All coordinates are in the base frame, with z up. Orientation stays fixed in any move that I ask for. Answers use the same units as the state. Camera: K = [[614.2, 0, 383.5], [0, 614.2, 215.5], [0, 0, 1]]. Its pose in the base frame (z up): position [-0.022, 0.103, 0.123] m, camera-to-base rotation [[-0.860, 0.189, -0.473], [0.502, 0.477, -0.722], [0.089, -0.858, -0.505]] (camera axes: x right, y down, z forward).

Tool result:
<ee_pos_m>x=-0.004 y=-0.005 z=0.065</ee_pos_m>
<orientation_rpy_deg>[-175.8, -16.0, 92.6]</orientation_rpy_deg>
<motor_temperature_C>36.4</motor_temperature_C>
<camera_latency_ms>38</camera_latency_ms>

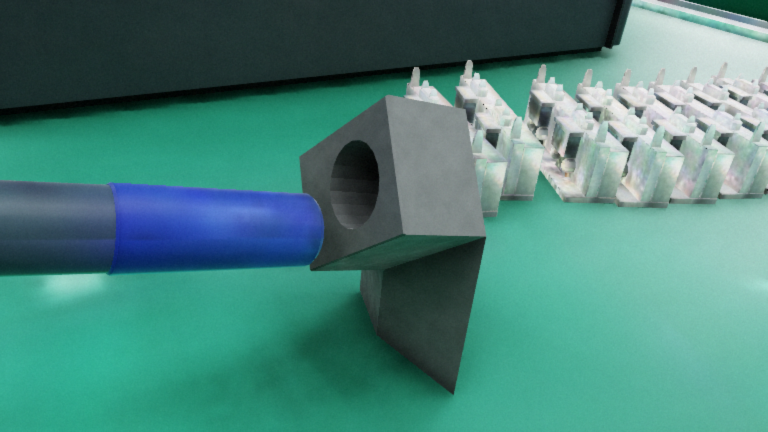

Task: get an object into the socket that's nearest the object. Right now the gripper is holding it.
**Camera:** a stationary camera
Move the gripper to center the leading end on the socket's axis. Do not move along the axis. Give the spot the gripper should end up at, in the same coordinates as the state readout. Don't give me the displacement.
x=-0.007 y=-0.007 z=0.076
